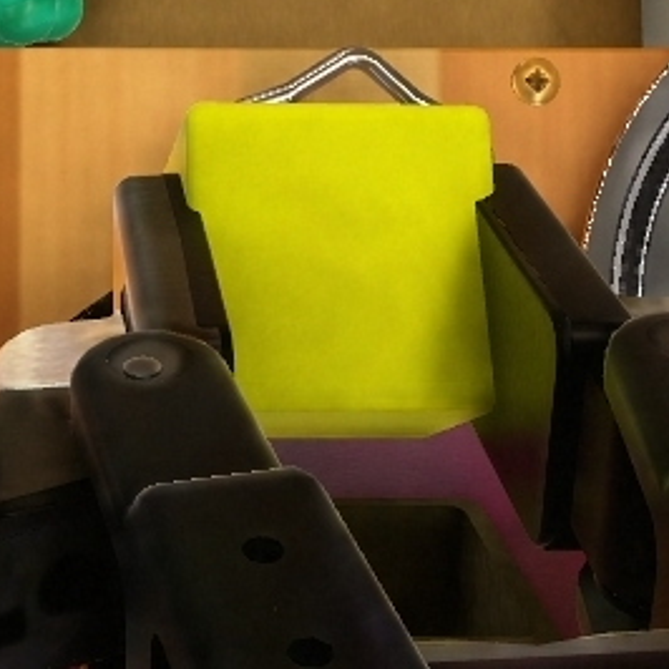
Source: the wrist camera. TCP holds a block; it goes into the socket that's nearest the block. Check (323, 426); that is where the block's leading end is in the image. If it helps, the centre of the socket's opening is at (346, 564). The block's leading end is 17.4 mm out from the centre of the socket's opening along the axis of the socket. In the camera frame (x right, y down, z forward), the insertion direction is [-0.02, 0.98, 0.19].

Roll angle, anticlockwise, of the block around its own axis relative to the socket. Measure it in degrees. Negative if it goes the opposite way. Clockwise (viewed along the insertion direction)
+2

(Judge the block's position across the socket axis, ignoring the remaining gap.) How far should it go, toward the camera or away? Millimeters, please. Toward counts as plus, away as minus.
-6.8 mm

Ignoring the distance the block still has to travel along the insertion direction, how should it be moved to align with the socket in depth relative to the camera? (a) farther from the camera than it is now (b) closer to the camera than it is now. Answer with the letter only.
a

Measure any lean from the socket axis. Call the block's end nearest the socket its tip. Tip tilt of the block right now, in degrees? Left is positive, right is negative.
-5°

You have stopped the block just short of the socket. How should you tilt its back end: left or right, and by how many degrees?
Right, 5°

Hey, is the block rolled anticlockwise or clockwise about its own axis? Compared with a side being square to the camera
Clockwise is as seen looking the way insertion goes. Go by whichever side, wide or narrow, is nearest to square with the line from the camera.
anticlockwise

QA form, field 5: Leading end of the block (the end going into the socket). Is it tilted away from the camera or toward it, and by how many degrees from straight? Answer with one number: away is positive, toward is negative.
-25°

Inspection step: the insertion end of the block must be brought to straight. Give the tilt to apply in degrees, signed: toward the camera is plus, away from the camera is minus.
-25°
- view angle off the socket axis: 66 degrees
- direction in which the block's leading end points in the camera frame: [0.01, 0.97, -0.25]
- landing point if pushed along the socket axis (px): (315, 590)
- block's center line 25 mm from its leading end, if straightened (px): (334, 177)
